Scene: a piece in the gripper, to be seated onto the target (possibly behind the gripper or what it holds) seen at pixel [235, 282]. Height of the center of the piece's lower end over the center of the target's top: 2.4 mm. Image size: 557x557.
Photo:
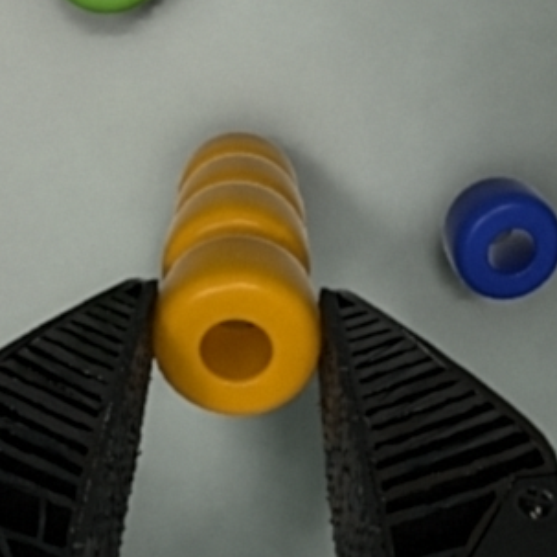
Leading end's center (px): (238, 300)
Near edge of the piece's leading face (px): (242, 232)
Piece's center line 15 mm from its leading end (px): (236, 340)
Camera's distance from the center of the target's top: 15.8 cm
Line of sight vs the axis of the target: 25.6°
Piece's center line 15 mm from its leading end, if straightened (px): (235, 340)
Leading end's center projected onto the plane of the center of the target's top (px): (238, 294)
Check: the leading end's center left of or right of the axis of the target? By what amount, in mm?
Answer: Right, 1 mm
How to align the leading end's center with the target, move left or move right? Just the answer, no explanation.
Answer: Left
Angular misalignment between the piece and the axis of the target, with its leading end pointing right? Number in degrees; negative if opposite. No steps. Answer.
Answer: -0.4
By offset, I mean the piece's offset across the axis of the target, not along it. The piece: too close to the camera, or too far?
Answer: Too far
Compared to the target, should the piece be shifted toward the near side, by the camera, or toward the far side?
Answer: Toward the near side, 2 mm.
